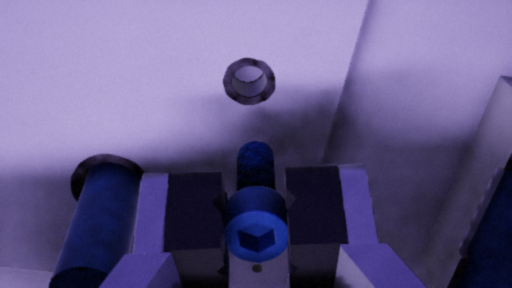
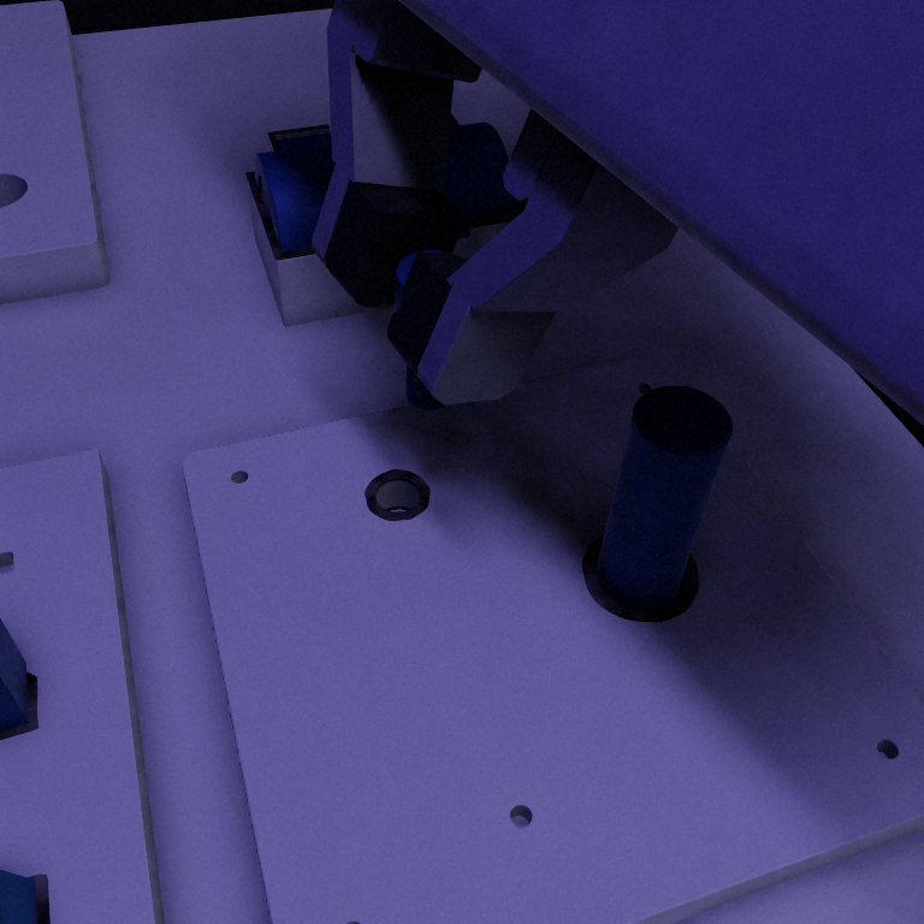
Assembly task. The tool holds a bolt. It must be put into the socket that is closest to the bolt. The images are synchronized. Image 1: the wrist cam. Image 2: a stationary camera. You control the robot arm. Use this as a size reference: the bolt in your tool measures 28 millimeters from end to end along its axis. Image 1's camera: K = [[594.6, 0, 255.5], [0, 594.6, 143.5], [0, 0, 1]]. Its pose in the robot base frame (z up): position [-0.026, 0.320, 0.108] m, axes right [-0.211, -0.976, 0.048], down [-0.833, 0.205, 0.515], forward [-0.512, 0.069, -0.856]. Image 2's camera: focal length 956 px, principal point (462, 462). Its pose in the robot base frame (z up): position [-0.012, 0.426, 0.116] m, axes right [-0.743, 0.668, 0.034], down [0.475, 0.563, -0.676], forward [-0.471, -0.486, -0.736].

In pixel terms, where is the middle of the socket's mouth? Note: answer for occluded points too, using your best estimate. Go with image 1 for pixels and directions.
(249, 82)
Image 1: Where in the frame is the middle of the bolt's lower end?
(255, 154)
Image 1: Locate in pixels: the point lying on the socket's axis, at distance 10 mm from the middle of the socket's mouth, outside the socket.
(250, 100)
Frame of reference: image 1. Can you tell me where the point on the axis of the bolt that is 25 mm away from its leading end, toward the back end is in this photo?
(256, 227)
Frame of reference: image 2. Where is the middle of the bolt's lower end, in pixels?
(427, 395)
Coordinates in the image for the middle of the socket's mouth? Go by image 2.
(397, 494)
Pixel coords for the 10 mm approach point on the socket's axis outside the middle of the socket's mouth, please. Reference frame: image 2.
(397, 460)
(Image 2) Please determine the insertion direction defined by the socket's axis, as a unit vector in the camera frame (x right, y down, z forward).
[-0.03, 0.68, 0.74]
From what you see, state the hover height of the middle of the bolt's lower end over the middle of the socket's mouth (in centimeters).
2.37 cm
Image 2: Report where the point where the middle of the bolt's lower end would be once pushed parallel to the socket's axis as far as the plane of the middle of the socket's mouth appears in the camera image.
(426, 481)
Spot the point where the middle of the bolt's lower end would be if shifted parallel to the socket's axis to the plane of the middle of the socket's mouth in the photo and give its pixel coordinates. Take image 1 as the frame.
(251, 105)
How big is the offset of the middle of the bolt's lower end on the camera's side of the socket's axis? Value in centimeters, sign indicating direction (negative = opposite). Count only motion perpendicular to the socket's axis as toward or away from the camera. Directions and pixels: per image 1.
-0.67
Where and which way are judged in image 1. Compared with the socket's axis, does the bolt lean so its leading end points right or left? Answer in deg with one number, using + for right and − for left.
2
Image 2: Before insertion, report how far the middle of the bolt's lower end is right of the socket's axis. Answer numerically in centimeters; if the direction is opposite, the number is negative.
0.58
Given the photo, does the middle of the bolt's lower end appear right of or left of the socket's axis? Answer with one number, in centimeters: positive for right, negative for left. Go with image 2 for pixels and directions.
0.58
